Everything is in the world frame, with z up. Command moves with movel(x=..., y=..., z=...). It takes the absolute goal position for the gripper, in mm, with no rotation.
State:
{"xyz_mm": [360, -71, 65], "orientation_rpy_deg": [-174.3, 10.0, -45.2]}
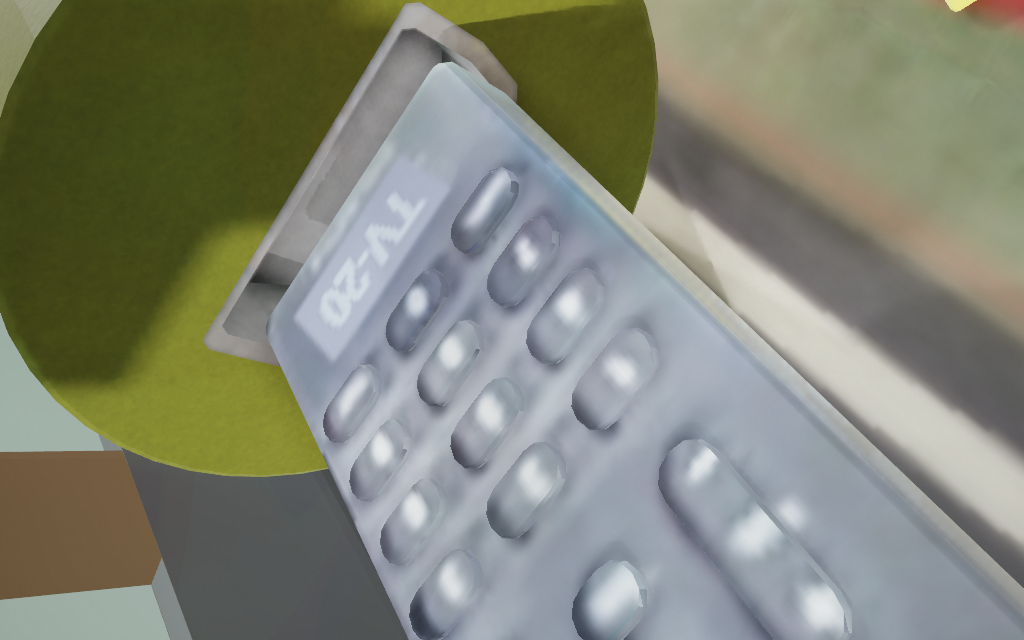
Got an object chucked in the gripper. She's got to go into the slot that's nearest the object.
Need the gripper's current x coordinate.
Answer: 360 mm
